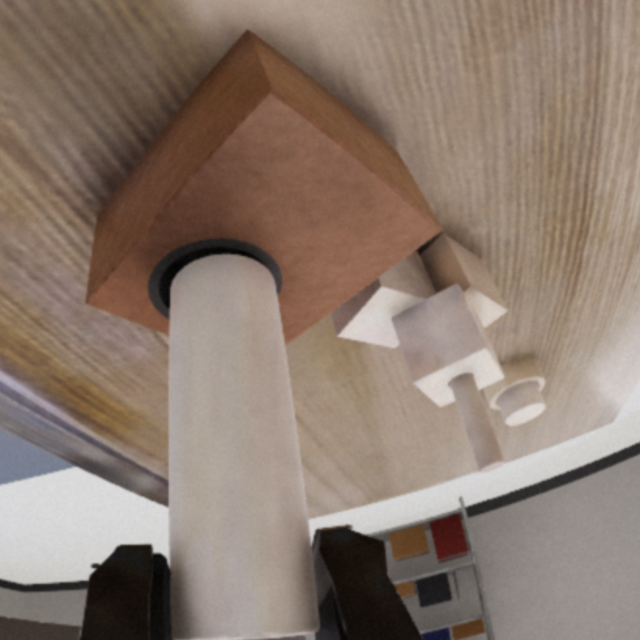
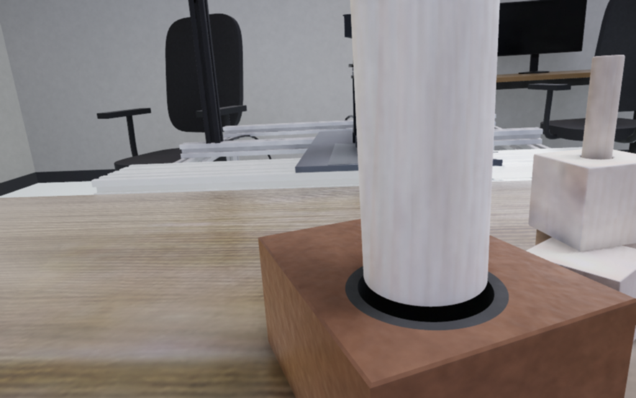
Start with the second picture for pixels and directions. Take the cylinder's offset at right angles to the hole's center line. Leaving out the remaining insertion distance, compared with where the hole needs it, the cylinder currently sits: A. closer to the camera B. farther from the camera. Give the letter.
B
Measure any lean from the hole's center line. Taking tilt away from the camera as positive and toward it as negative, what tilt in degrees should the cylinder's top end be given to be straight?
+2°
